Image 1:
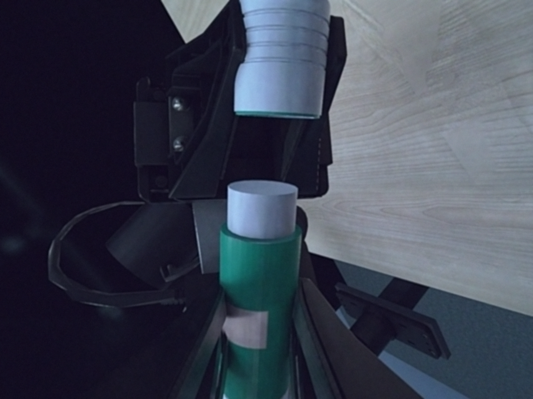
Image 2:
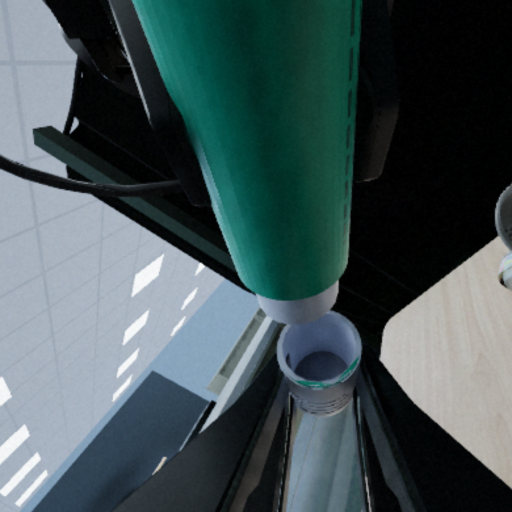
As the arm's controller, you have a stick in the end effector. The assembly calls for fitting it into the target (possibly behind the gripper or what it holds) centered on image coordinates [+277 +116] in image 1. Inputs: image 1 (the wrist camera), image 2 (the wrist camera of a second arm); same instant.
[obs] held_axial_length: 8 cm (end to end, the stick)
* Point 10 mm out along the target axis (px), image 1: [275, 150]
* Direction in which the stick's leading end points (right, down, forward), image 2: [0.01, 0.67, 0.74]
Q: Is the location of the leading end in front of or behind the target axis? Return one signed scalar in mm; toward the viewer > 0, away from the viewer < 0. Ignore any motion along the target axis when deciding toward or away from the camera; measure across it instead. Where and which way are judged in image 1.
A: +5.9
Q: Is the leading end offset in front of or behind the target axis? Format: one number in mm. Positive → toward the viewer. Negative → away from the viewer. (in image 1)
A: +5.9
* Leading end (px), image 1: [263, 187]
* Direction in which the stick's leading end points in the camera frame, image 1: [0.05, -0.97, -0.24]
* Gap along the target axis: 19.9 mm
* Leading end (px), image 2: [298, 289]
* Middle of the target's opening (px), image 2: [319, 344]
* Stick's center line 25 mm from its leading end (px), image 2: [285, 208]
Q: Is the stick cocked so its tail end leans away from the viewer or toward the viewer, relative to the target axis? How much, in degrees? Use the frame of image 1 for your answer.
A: 0°
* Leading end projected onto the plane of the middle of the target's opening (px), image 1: [266, 115]
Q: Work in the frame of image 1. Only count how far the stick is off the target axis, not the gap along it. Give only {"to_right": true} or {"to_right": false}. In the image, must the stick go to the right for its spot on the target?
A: {"to_right": true}
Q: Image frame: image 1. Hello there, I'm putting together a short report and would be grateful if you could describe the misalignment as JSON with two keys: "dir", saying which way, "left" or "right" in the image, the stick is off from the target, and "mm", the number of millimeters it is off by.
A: {"dir": "left", "mm": 3.1}
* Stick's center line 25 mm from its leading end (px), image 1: [259, 266]
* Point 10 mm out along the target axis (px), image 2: [317, 326]
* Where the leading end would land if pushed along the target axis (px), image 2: [304, 329]
